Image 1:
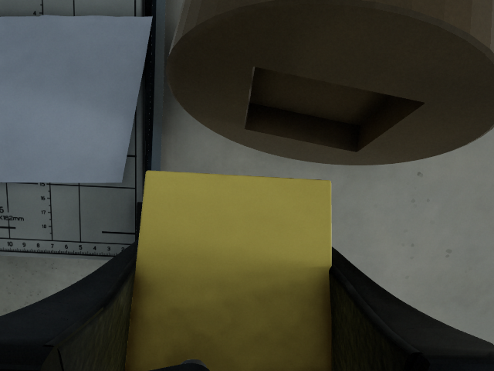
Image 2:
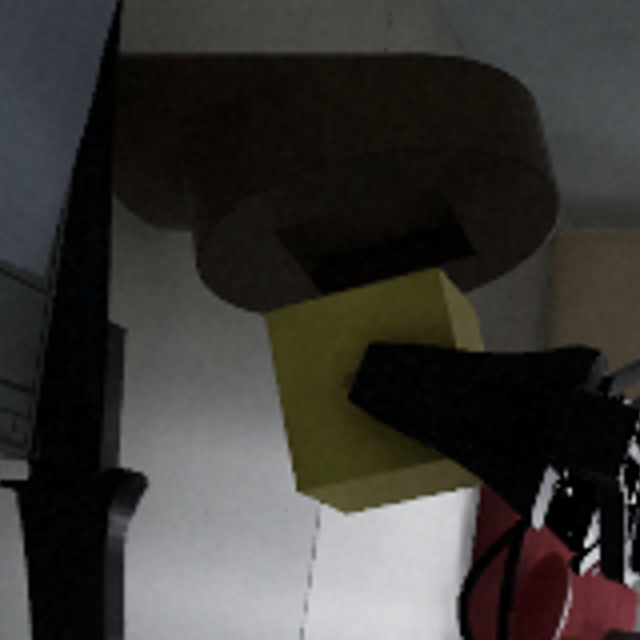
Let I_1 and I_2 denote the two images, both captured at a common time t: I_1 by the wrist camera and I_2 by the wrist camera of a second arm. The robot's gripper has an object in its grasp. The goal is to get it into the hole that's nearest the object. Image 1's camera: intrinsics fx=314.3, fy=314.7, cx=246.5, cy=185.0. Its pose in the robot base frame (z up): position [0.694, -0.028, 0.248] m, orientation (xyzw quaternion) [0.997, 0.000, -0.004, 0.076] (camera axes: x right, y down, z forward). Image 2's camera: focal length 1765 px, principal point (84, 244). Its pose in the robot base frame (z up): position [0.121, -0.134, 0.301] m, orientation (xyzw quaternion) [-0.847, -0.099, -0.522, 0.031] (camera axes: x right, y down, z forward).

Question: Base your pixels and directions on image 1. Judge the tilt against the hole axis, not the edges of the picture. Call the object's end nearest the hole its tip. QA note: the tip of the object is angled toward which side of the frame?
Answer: Left
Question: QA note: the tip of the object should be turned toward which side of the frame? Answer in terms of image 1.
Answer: Right
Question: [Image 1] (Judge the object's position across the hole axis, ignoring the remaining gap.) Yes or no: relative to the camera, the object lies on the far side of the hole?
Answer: No
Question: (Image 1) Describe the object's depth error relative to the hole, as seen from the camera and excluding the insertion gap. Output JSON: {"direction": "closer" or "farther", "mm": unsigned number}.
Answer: {"direction": "closer", "mm": 2}
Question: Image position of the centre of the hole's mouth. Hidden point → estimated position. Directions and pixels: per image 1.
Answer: (316, 118)
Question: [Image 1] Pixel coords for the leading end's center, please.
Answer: (237, 189)
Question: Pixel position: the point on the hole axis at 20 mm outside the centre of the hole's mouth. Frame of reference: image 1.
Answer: (309, 162)
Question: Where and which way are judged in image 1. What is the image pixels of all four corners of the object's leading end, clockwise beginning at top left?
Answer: (144, 169), (331, 179), (295, 201), (175, 196)
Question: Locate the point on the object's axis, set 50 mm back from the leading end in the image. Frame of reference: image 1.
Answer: (231, 317)
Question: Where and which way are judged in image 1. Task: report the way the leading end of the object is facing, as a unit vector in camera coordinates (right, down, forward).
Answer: [0.04, -0.98, 0.18]
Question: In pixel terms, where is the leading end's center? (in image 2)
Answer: (372, 309)
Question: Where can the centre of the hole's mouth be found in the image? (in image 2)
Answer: (377, 243)
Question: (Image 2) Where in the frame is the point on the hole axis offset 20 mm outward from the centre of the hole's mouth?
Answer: (387, 292)
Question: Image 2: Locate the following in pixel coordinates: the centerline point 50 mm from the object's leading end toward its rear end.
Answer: (402, 454)
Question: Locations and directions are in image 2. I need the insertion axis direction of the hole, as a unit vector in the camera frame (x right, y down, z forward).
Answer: [-0.09, -0.88, 0.46]
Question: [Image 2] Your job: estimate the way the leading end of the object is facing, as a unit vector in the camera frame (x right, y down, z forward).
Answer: [-0.15, -0.93, 0.33]
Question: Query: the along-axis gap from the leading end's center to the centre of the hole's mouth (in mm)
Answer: 38 mm
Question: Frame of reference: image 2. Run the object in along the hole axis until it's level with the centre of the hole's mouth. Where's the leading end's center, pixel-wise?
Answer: (354, 212)
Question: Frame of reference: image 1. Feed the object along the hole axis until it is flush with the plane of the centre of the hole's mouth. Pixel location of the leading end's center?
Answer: (254, 106)
